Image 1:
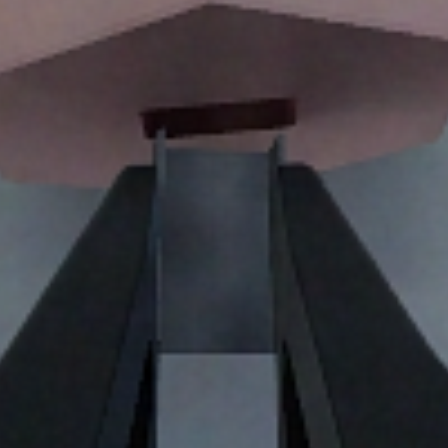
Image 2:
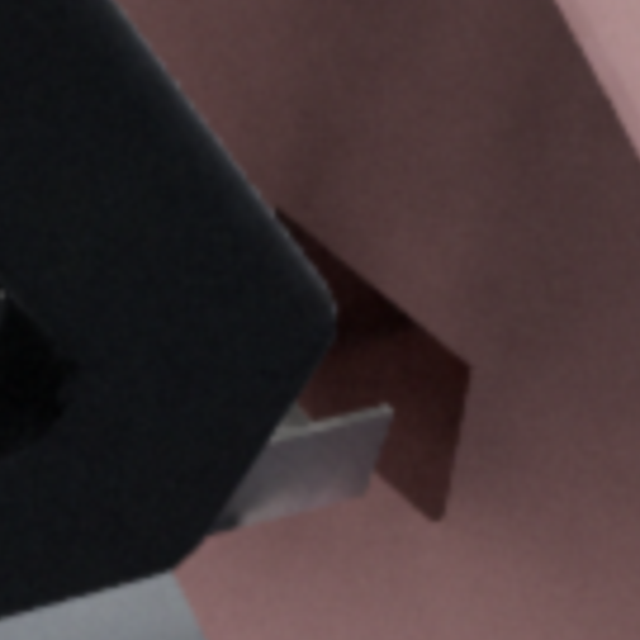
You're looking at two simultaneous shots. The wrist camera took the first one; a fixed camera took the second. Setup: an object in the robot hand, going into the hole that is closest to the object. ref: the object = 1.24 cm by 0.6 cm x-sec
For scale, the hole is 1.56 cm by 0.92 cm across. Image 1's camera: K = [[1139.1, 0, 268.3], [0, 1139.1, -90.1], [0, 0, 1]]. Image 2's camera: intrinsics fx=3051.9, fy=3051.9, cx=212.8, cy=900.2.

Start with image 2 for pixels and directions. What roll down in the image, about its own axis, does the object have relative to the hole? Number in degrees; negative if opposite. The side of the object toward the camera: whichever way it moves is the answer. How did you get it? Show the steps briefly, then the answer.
Across its leading end, its midline runs from (248, 282) to (377, 458)
Matched to the hole, that would run from (244, 302) to (382, 438)
So it's rolled about 11° down in the image
So: 11
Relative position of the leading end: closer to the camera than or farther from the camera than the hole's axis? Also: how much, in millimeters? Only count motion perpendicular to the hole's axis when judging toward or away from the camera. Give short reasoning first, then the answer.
Image 2: leading end at (311, 368), hole at (357, 366)
Image 1: leading end at (217, 141), hole at (220, 119)
Let g be the gap along the axis, d the offset away from image 2's camera, and s the offset downward in image 2
s ≈ -0.5 mm
In image 2 it looks 2.1 mm out along the axis: 0.83 g + 0.56 d = 2.1
In image 1 it looks -0.5 mm across the axis (right is positive): -0.76 d + 0.65 s = -0.5
Solving: g = 2.4 mm, d = 0.2 mm
So: farther, 0.2 mm
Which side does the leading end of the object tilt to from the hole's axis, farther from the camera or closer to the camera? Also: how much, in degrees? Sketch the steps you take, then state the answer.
If it were straight, the object would be seen about 57° from end-on
It's seen about 59° from end-on
Its tail end leans 59 - 57 = 2° farther from the camera, so its leading end points closer to the camera
So: closer, 2 degrees
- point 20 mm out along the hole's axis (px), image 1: (236, 327)
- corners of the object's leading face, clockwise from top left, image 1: (158, 128), (284, 133), (271, 153), (151, 149)
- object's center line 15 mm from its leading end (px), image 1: (218, 297)
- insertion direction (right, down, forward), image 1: [-0.10, -0.87, 0.49]
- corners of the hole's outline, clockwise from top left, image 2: (274, 204), (471, 367), (441, 531), (253, 365)
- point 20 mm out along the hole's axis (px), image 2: (0, 476)
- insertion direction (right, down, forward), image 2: [0.82, -0.33, 0.47]
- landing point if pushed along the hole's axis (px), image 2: (351, 356)
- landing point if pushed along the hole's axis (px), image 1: (215, 118)
